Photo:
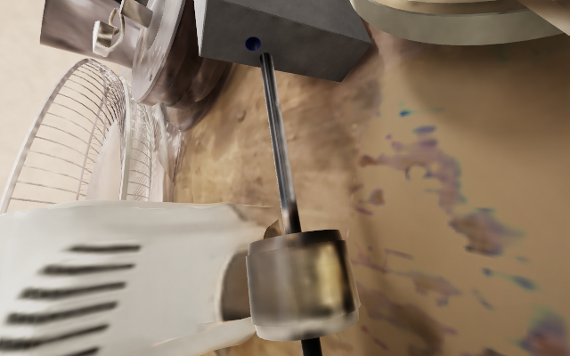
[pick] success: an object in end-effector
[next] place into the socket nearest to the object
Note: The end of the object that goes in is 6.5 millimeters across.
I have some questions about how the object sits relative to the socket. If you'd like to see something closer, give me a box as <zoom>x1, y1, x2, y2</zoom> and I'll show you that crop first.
<zoom>210, 20, 310, 120</zoom>
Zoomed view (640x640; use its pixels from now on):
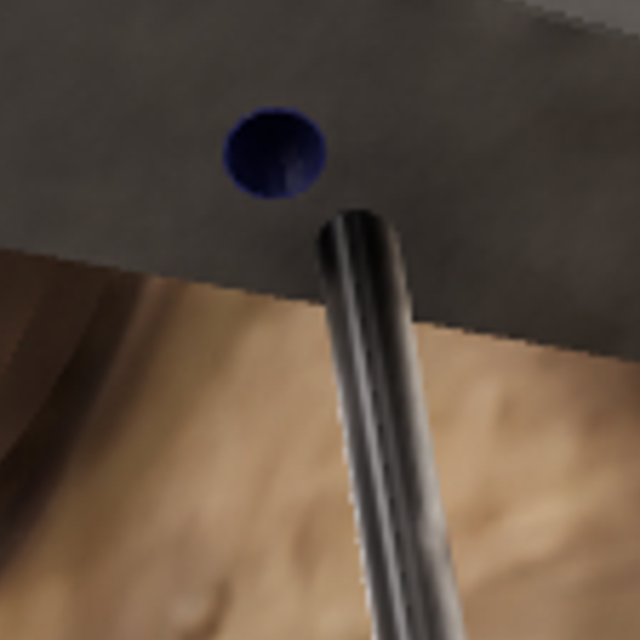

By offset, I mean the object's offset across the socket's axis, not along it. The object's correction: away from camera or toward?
Toward the camera.

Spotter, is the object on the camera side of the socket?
No

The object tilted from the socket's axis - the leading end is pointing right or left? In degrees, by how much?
Right, 3°
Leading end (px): (355, 235)
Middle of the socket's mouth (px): (275, 154)
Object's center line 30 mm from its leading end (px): (404, 546)
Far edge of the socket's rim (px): (284, 195)
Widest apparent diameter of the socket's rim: 98 px
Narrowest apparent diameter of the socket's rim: 84 px
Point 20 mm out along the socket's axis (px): (315, 348)
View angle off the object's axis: 44°
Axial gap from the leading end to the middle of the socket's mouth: 5.4 mm
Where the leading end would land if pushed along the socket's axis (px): (344, 186)
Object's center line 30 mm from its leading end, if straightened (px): (424, 537)
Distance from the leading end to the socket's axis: 6.4 mm
